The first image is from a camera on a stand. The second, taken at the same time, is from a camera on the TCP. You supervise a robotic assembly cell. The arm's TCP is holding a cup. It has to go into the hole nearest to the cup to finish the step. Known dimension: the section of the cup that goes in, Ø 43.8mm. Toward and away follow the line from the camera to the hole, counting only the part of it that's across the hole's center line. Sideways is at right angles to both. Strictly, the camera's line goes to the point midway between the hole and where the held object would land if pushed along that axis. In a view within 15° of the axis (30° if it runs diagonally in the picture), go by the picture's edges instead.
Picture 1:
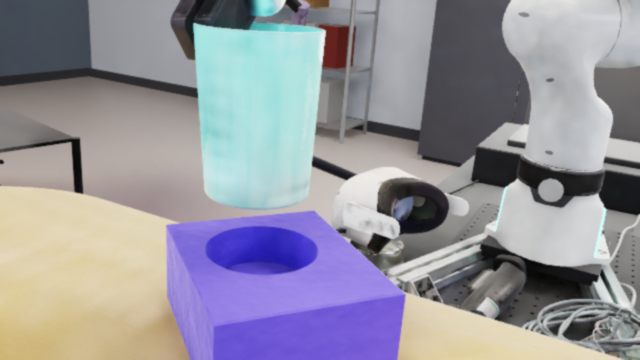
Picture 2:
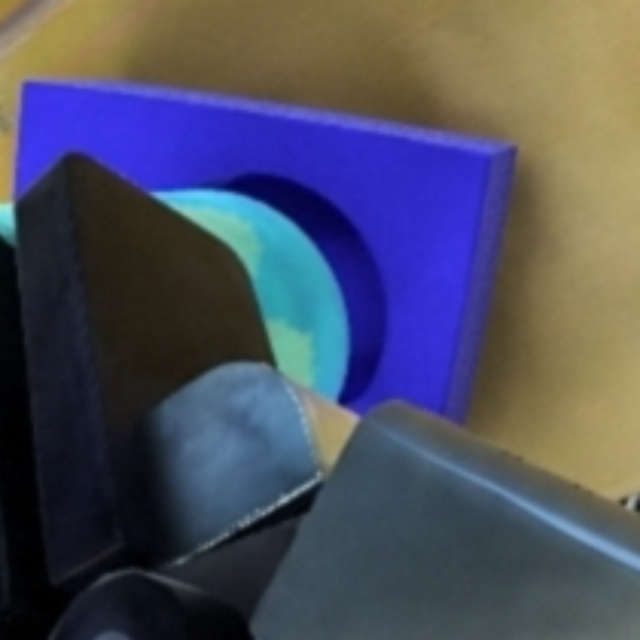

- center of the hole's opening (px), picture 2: (252, 311)
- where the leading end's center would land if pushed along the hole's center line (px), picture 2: (271, 302)
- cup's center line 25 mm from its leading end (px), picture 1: (259, 131)
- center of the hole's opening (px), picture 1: (262, 248)
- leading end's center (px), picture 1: (257, 191)
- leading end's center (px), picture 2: (214, 332)
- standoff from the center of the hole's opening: 24 mm

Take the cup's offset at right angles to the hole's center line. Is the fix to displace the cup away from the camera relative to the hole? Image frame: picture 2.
Yes

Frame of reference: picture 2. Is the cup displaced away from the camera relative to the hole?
No
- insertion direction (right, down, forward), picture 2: [0.49, -0.23, 0.84]
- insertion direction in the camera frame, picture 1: [-0.07, 0.95, 0.31]
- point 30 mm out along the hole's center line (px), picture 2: (177, 351)
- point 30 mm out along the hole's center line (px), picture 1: (265, 180)
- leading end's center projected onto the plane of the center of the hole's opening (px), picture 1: (254, 245)
